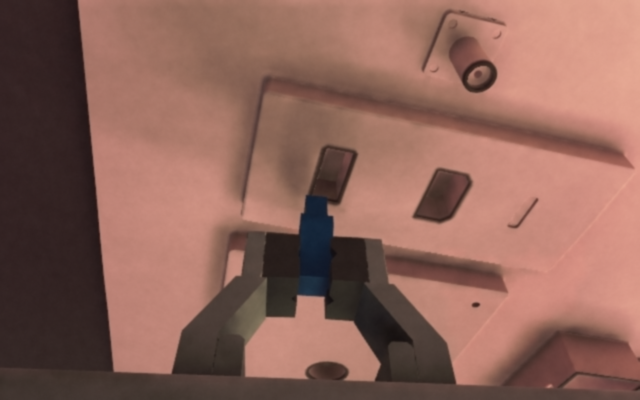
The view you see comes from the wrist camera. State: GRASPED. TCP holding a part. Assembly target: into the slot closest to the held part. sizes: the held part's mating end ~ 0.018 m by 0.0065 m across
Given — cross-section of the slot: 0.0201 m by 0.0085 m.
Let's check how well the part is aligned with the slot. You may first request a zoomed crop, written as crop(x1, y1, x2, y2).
crop(230, 70, 460, 300)
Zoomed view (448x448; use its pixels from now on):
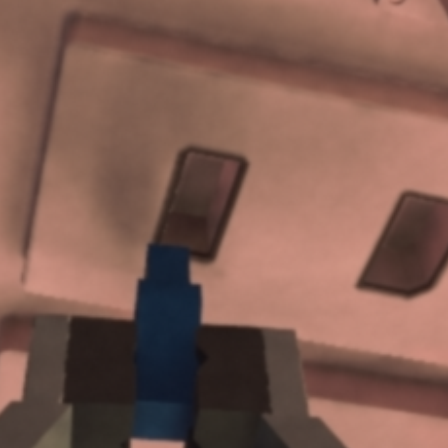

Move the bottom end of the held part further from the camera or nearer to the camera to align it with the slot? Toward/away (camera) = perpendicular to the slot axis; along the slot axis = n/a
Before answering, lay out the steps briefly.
Leading end at (163, 283), slot at (199, 207)
Gap along the axis ≈ 8.4 mm
Pushed straight in, it lands at (163, 248)
Its miss has a component of 40.6 px further from the camera
Scale that way ≈ 4.72 px/mm
Offset = 40.6 / 4.72 = 8.6 mm
Answer: Nearer

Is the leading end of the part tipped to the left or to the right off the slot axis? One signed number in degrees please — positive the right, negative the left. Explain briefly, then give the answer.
Leading end at (163, 283)
20 mm back along its center line: (163, 387)
If it were straight, that would be at (162, 380)
The difference has a component of 0.8 px to the right
At about 7.0 px/mm, that's 0.8 / 7.0 = 0.1 mm
Its rear end leans asin(0.1 / 20) = 0° that way
Answer: 0

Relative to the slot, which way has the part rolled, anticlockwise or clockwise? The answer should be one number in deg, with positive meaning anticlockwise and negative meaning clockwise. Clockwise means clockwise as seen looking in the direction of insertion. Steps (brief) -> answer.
Across its leading end, its midline runs from (143, 282) to (183, 285)
Matched to the slot, that would run from (143, 280) to (182, 286)
So it's rolled about 8° anticlockwise
Answer: 8

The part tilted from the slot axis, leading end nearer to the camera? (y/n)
Yes

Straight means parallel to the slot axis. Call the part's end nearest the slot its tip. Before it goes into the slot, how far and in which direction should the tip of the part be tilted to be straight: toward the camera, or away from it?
5° away from the camera

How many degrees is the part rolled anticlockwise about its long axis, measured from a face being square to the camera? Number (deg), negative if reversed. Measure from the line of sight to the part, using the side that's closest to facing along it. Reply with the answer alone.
-5
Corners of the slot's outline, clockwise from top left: (188, 152), (242, 162), (209, 258), (159, 249)
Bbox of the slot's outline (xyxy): [159, 152, 242, 258]
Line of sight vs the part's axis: 48°
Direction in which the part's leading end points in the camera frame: [-0.01, -0.72, 0.69]
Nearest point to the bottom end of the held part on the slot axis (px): (200, 242)
